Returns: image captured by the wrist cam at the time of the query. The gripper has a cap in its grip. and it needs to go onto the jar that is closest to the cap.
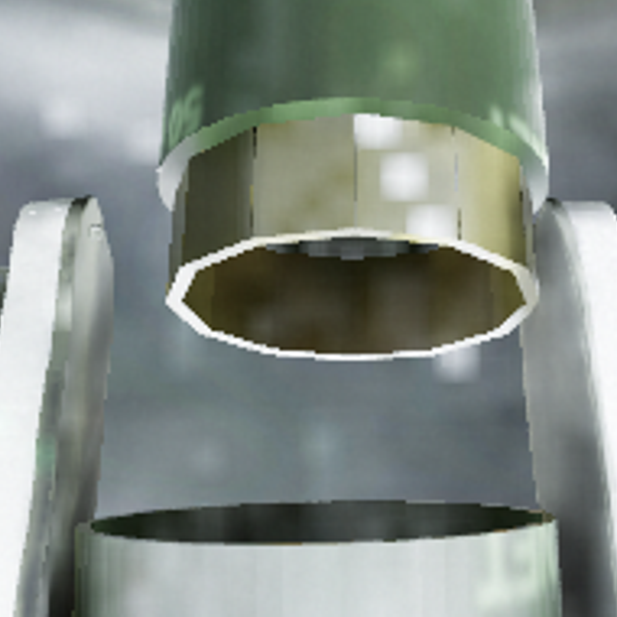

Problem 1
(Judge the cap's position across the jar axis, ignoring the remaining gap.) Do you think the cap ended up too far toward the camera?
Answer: Yes

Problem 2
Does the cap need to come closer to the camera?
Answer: No.

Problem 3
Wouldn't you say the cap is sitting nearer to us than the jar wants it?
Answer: Yes

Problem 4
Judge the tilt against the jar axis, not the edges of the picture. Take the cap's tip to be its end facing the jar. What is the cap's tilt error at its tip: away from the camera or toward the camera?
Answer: The tip is off by 16° toward the camera.

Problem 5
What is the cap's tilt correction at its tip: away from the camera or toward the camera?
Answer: The tip needs 16° away from the camera.

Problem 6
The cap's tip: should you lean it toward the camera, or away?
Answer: away

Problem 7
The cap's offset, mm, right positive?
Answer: -3.2 mm

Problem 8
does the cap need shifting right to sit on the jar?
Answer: yes

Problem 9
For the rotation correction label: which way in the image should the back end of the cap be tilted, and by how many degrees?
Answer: Left, 2°

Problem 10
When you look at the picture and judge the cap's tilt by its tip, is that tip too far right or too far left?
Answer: The tip is too far left.
